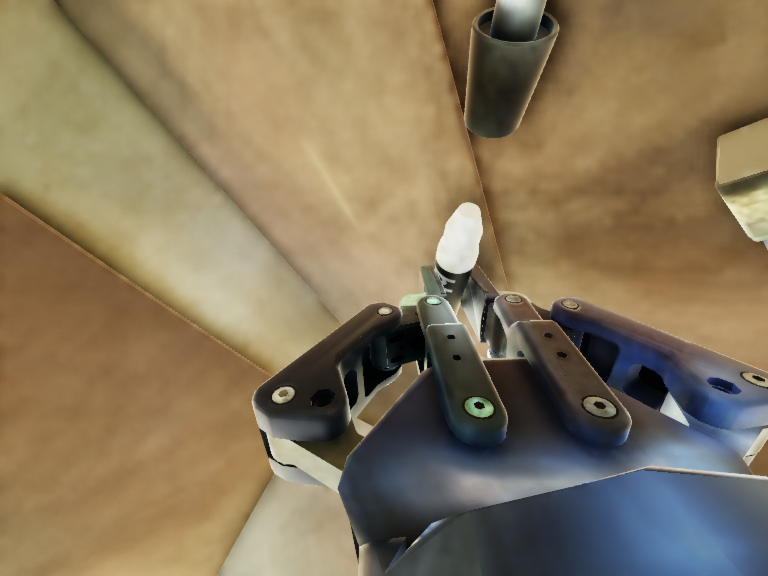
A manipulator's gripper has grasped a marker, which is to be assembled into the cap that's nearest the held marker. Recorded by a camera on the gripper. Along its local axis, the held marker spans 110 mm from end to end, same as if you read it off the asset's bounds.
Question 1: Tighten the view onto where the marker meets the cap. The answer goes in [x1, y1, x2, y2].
[340, 30, 580, 270]
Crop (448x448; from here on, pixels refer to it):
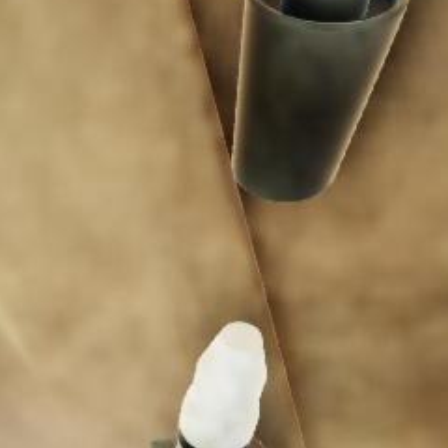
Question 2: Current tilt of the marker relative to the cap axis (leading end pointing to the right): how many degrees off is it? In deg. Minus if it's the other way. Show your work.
Leading end at [241, 337]
30 mm back along its center line: [215, 427]
If it were straight, that would be at [219, 426]
The difference has a component of 3.5 px to the left
At about 4.32 px/mm, that's 3.5 / 4.32 = 0.8 mm
Its back end leans asin(0.8 / 30) = 2° that way, so its leading end points to the right
So: 2
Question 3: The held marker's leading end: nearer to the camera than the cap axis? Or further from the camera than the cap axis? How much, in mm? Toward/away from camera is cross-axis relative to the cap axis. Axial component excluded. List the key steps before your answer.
Leading end at [241, 337], cap at [282, 169]
Gap along the axis ≈ 33.2 mm
Pushed straight in, it lands at [279, 181]
Its miss has a component of 11.9 px nearer to the camera
Scale that way ≈ 4.1 px/mm
Offset = 11.9 / 4.1 = 2.9 mm
So: nearer, 2.9 mm
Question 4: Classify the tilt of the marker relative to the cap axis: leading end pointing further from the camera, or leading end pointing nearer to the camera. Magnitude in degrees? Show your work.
Leading end at [241, 337]
30 mm back along its center line: [215, 427]
If it were straight, that would be at [219, 426]
The difference has a component of 1.9 px nearer to the camera
At about 3.45 px/mm, that's 1.9 / 3.45 = 0.6 mm
Its back end leans asin(0.6 / 30) = 1° that way, so its leading end points further from the camera
So: further, 1°
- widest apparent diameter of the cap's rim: 99 px
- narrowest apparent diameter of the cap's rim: 59 px
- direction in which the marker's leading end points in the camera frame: [-0.01, -0.52, -0.86]
